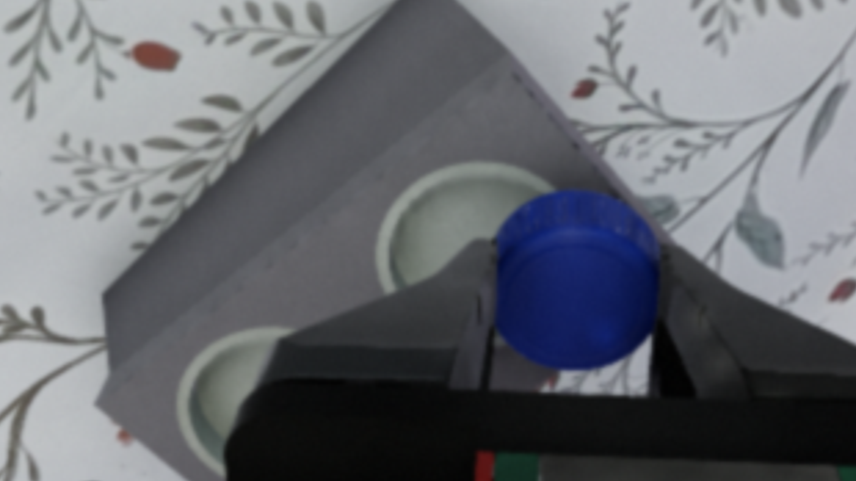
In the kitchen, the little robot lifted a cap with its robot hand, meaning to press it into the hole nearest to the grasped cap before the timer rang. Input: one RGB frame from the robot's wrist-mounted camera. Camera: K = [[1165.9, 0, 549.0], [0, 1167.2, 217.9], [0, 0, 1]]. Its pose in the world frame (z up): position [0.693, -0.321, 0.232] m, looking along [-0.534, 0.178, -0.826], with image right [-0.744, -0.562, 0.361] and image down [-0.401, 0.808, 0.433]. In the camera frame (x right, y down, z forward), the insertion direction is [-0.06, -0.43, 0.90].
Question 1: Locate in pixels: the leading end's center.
(575, 264)
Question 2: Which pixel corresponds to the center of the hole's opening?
(481, 258)
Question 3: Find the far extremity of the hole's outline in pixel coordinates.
(490, 337)
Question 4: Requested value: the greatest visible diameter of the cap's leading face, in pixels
172
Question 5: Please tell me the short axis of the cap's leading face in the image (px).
145
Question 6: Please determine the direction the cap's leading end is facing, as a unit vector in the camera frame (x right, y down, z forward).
[0.02, -0.50, 0.87]
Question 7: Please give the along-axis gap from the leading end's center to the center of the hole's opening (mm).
12.5
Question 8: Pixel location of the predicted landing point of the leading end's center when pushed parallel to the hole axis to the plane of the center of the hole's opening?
(569, 233)
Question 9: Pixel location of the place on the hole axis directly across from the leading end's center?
(482, 291)
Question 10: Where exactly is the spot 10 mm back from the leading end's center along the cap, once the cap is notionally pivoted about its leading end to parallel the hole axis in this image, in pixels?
(579, 292)
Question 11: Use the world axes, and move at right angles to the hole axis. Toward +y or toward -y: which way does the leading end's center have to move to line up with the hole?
+y
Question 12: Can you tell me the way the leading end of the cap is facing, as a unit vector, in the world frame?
[-0.28, -0.26, -0.92]
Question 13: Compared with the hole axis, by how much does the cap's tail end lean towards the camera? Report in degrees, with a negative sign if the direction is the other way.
-4
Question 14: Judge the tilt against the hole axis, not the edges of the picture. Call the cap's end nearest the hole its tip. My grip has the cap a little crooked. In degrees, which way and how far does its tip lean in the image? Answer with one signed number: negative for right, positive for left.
-5°
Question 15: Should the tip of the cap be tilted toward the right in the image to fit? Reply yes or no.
no
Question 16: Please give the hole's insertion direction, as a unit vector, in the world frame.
[-0.26, -0.15, -0.95]
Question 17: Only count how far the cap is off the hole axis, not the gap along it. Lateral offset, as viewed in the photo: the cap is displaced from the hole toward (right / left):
Right
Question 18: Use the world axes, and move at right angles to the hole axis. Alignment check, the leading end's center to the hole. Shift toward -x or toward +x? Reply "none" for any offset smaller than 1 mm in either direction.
+x
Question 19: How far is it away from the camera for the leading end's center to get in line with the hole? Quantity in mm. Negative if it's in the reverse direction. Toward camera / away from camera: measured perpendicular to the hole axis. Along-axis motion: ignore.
3.5
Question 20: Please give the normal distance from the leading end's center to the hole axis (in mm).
17.1
